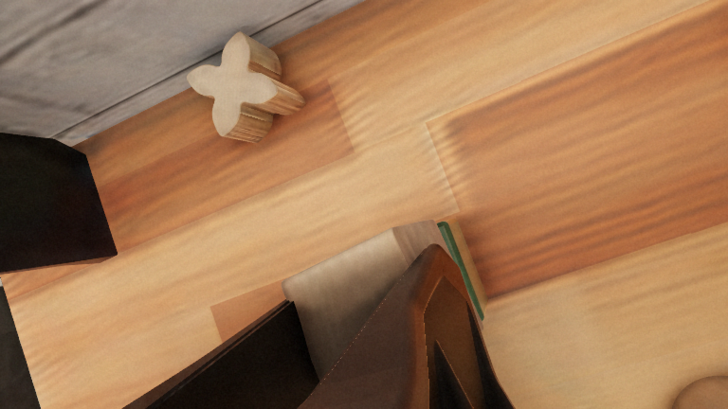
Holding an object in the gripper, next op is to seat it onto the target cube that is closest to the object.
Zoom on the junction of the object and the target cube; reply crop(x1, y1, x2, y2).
crop(330, 160, 560, 390)
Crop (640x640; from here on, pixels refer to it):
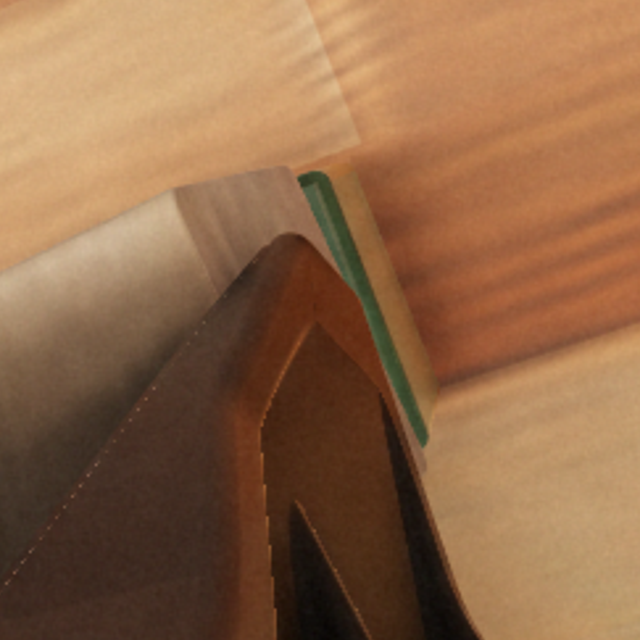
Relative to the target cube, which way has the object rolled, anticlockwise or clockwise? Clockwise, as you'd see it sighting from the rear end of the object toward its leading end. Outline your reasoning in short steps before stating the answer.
Across its leading end, its midline runs from (152, 227) to (284, 522)
Matched to the target cube, that would run from (163, 222) to (274, 526)
So it's rolled about 4° anticlockwise
=> anticlockwise
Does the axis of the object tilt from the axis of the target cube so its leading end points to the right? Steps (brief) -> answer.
Leading end at (217, 372)
20 mm back along its center line: (132, 421)
If it were straight, that would be at (172, 417)
The difference has a component of 40.3 px to the left
At about 12.26 px/mm, that's 40.3 / 12.26 = 3.3 mm
Its rear end leans asin(3.3 / 20) = 9° that way, so its leading end points to the right
=> yes
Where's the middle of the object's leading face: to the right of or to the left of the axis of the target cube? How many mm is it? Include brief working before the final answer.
Leading end at (217, 372), target cube at (243, 353)
Gap along the axis ≈ 13.1 mm
Pushed straight on, it lands at (241, 349)
Its miss has a component of 2.2 px to the left
Scale that way ≈ 9.87 px/mm
Offset = 2.2 / 9.87 = 0.2 mm
=> 0.2 mm left
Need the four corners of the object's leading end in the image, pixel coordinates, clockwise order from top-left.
(26, 287), (290, 161), (432, 468), (148, 572)
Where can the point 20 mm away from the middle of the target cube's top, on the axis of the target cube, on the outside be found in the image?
(206, 390)
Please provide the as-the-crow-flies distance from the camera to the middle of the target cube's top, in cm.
15.4 cm
